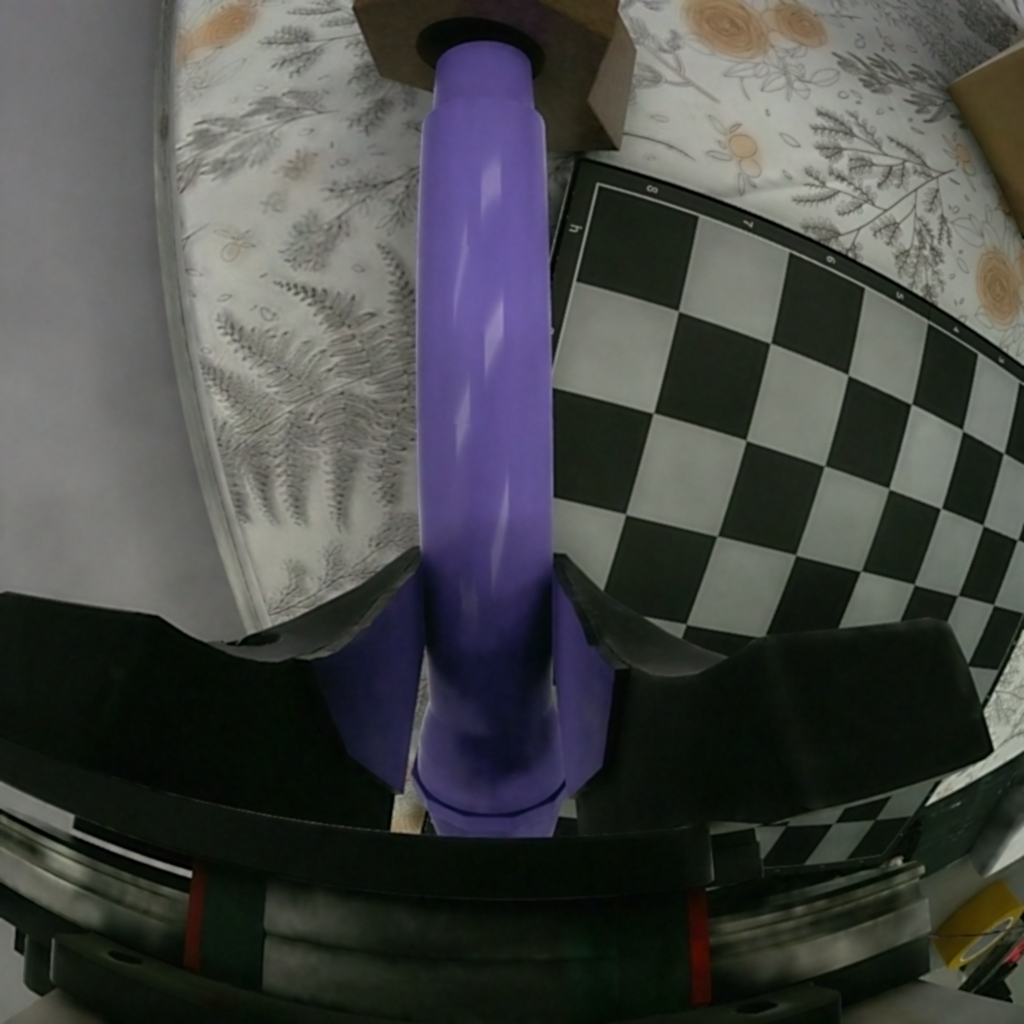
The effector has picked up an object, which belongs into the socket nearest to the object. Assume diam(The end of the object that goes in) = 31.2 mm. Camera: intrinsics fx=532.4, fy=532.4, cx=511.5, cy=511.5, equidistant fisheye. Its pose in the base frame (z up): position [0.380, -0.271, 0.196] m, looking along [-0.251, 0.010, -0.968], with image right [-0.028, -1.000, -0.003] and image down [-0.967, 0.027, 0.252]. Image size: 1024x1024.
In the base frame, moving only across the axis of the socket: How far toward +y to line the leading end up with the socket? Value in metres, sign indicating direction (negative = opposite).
0.0015
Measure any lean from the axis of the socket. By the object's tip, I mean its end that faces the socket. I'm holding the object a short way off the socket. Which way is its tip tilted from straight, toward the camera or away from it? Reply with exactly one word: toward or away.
away
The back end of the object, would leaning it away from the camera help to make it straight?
Yes
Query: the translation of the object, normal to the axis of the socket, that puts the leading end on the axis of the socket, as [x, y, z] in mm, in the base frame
[0.3, 1.5, 0.4]
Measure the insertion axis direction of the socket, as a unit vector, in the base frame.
[0.98, -0.21, 0.00]
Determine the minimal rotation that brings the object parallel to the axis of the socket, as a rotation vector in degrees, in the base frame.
[0, -1, -11]
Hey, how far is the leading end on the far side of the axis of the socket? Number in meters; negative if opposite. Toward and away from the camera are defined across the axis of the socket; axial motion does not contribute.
0.0001
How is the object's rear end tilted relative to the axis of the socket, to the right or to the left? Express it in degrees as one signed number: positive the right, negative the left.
10.6
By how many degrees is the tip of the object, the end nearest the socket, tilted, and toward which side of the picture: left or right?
10.6° to the left
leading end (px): [483, 64]
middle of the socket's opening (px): [480, 54]
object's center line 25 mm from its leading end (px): [483, 140]
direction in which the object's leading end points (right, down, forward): [-0.01, -0.97, -0.23]
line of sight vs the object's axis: 55.1 degrees
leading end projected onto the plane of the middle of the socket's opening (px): [486, 55]
